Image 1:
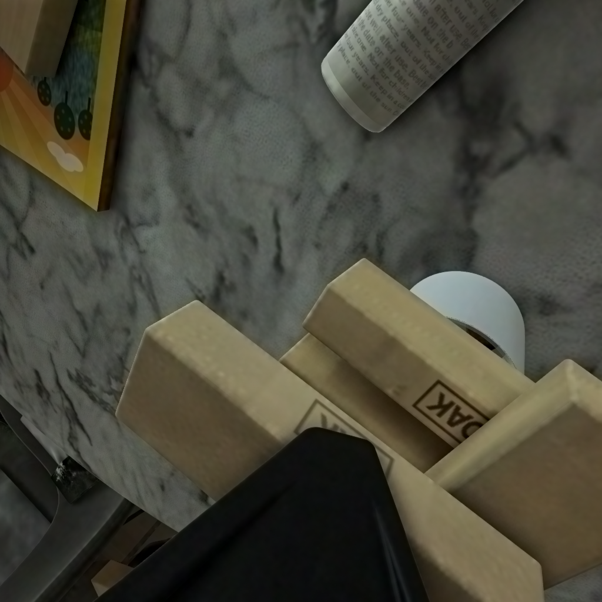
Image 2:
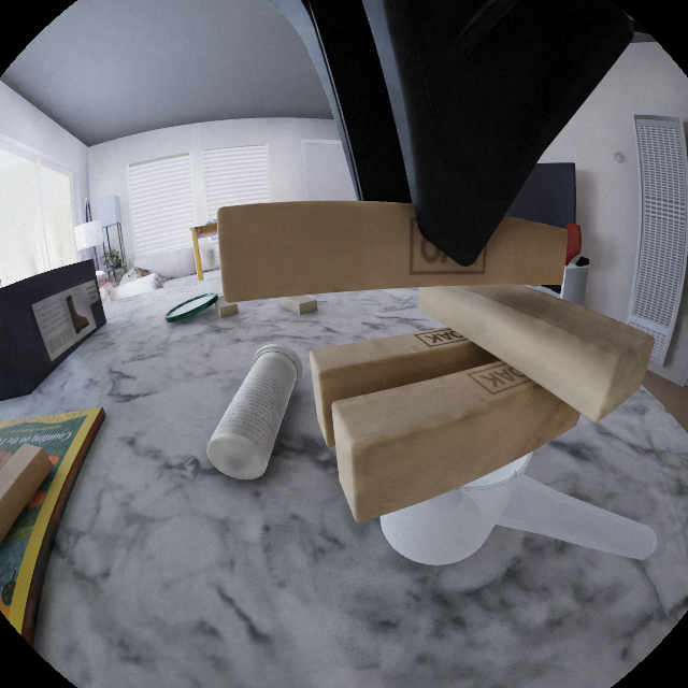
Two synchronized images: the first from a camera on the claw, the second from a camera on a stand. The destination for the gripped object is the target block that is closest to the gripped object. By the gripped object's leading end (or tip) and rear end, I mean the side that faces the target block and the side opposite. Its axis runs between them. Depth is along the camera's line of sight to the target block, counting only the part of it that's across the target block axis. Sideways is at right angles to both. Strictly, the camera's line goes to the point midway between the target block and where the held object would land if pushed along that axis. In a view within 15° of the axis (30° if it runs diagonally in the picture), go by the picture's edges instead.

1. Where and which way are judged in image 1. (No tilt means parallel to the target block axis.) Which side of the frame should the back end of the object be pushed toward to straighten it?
Left
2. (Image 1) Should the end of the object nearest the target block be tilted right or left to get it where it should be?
right
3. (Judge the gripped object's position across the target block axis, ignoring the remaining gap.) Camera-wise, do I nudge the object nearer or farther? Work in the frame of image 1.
nearer
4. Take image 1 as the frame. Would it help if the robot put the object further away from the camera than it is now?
No
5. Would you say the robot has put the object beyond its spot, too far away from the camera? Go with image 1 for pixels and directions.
Yes
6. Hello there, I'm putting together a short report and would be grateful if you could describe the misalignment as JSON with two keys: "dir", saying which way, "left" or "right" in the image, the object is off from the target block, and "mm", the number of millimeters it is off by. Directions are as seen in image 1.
{"dir": "left", "mm": 1.5}
